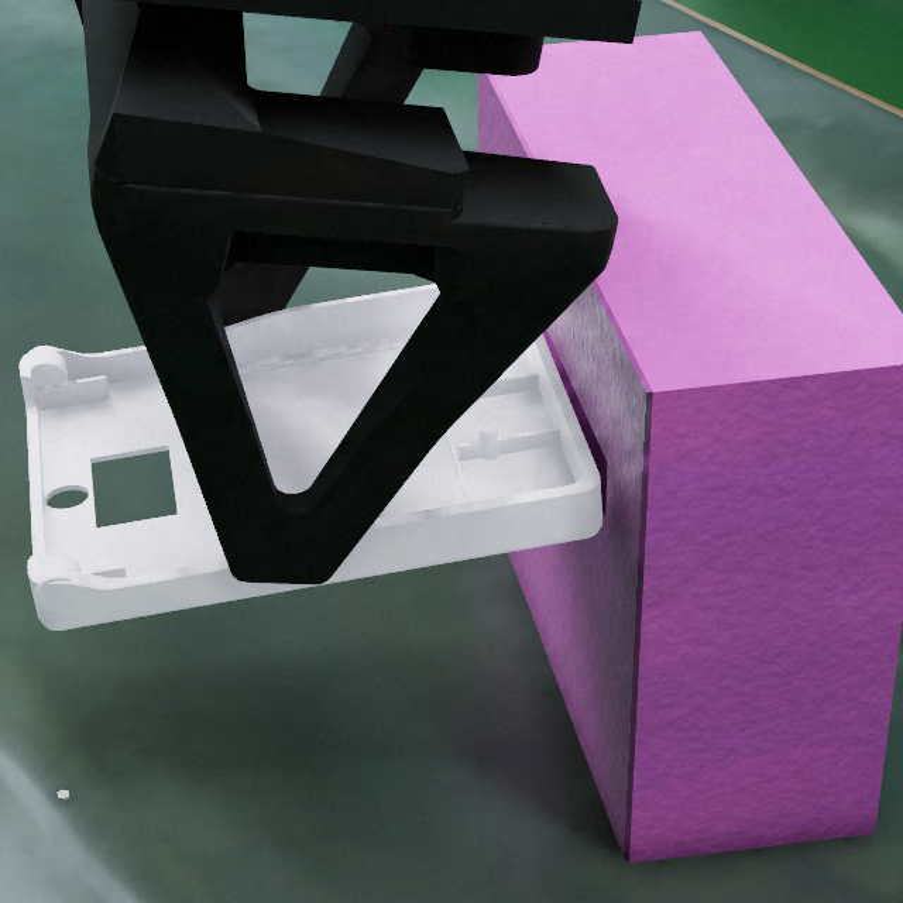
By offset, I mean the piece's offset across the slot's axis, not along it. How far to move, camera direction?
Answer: 6 mm away from the camera.
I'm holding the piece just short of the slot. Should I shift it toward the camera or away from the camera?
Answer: I should shift it away from the camera.
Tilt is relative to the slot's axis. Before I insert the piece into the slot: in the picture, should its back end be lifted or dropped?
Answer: Lifted
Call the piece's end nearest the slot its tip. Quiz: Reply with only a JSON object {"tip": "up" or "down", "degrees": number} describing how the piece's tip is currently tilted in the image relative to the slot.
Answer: {"tip": "up", "degrees": 3}
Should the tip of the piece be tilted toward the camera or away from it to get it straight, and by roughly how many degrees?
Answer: Away from the camera, 3°
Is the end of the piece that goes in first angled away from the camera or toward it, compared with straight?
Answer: toward
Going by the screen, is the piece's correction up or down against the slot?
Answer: The correction is up on the screen.
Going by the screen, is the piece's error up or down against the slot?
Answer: The error is down on the screen.
